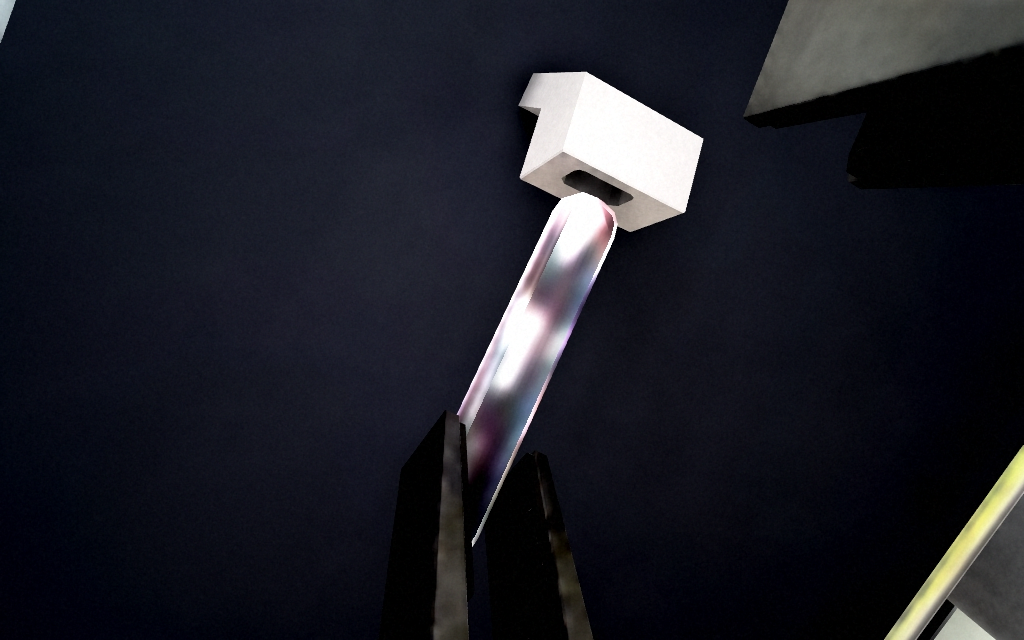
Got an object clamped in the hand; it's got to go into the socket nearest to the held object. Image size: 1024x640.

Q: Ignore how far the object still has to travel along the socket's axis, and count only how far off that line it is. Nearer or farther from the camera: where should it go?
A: farther

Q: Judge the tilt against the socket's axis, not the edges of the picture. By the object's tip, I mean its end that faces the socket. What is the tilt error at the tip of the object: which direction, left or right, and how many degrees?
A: Right, 9°

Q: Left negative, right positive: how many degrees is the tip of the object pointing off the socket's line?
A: 9°

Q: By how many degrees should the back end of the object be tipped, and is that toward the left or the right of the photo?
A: 9°, toward the right.

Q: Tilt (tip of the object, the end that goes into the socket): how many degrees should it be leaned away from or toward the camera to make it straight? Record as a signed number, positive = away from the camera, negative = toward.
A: 4°

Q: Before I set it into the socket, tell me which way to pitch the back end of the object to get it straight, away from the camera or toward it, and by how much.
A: Toward the camera by 4°
